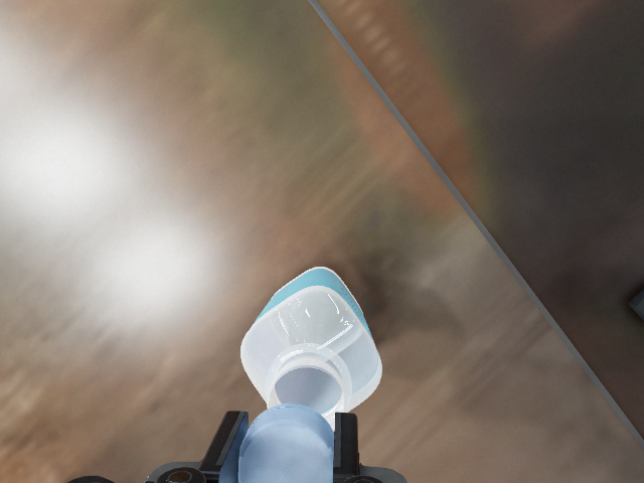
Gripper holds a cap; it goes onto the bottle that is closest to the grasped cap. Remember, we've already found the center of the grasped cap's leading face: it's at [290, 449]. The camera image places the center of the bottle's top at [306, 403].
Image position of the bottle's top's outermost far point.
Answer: [301, 442]
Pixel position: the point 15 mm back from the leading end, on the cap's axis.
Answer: [286, 470]
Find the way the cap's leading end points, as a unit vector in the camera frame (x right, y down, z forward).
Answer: [0.03, 0.02, 1.00]
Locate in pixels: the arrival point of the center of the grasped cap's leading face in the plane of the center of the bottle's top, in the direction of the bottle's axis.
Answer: [291, 444]
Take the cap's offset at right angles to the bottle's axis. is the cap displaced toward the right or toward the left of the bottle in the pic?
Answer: toward the left
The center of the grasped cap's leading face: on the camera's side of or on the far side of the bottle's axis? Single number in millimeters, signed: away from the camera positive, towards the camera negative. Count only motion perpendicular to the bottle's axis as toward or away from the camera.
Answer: 14
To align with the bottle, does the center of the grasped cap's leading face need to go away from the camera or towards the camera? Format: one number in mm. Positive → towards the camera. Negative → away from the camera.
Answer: 14
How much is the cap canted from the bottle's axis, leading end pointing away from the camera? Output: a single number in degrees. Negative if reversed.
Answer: 4.0
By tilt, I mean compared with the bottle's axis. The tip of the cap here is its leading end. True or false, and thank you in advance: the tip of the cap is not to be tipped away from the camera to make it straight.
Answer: True
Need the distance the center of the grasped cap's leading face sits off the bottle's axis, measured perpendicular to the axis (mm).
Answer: 15 mm
